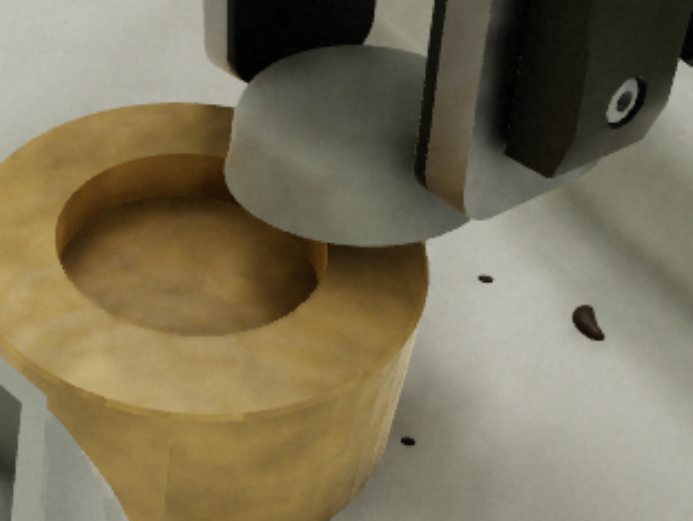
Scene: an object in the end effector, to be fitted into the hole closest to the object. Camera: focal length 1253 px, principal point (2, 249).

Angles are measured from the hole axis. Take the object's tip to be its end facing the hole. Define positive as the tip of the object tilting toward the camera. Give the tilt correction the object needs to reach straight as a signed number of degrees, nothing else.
-6
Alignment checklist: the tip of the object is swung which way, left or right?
right
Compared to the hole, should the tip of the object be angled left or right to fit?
Left.
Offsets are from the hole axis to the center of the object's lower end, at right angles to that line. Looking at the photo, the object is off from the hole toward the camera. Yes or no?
No
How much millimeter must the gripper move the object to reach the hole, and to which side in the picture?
17 mm to the left
